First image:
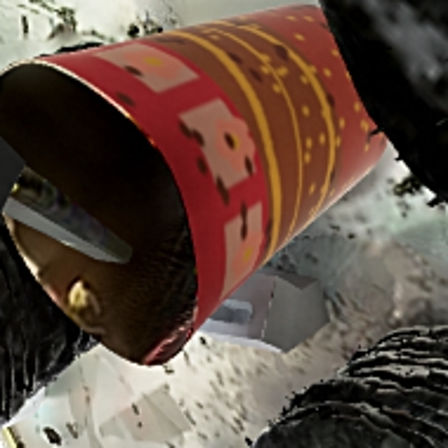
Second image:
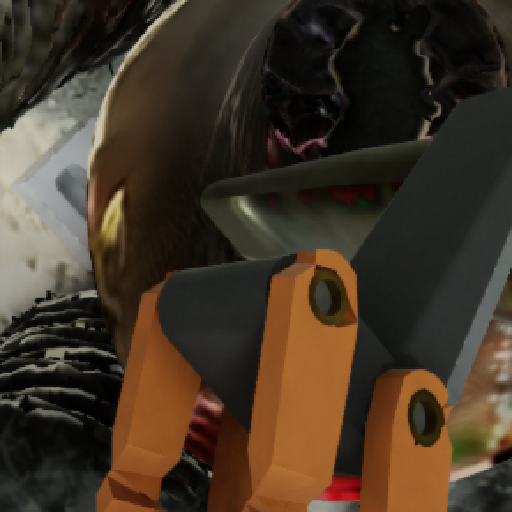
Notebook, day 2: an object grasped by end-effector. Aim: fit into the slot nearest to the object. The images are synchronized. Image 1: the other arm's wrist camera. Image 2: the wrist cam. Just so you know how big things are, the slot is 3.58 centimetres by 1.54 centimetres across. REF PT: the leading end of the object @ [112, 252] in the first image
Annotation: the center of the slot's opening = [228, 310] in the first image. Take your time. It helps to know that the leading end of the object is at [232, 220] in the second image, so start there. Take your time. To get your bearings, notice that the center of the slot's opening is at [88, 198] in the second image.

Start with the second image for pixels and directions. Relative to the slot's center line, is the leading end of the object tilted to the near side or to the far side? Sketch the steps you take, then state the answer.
If it were straight, the object would be seen about 26° from end-on
It's seen about 31° from end-on
Its tail end leans 31 - 26 = 5° to the far side, so its leading end points to the near side
So: Near side
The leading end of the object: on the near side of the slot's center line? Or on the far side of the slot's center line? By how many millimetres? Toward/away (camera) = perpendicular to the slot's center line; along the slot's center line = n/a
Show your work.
The second image: leading end at [232, 220], slot at [88, 198]
The first image: leading end at [112, 252], slot at [228, 310]
Let g be the gap along the axis, d the offset away from the second image's camera, and s the offset downward in the second image
s ≈ 10.8 mm
In the second image it looks 44.1 mm out along the axis: 0.28 g + 0.96 d - 0.05 s = 44.1
In the first image it looks 72.5 mm out along the axis: 0.61 g - 0.36 d - 0.7 s = 72.5
Solving: g = 135.4 mm, d = 7.0 mm
So: Far side, 7.0 mm
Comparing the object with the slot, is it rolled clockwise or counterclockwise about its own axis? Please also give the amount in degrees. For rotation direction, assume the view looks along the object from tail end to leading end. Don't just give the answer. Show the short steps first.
Across its leading end, its midline runs from [222, 232] to [242, 208]
Matched to the slot, that would run from [222, 232] to [242, 208]
So it's rolled about 0°
So: 0°
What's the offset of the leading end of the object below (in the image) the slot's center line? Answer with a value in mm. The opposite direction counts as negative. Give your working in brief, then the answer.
Leading end at [232, 220], slot at [88, 198]
Gap along the axis ≈ 134.7 mm
Pushed straight in, it lands at [103, 222]
Its miss has a component of 24.1 px toward the bottom of the picture
Scale that way ≈ 2.23 px/mm
Offset = 24.1 / 2.23 = 10.8 mm
So: 10.8
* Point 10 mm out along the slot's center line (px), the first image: [220, 306]
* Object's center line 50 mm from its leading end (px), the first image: [58, 218]
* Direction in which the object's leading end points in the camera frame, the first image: [0.50, 0.44, 0.75]
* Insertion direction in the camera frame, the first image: [0.58, 0.40, 0.72]
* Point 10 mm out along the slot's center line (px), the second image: [95, 198]
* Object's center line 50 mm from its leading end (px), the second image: [331, 224]
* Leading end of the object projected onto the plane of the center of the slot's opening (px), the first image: [243, 316]
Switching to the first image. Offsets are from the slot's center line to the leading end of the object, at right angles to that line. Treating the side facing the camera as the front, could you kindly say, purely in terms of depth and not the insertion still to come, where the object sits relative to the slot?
In front of it
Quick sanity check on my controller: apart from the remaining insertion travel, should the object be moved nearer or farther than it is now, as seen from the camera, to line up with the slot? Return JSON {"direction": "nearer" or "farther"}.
{"direction": "farther"}
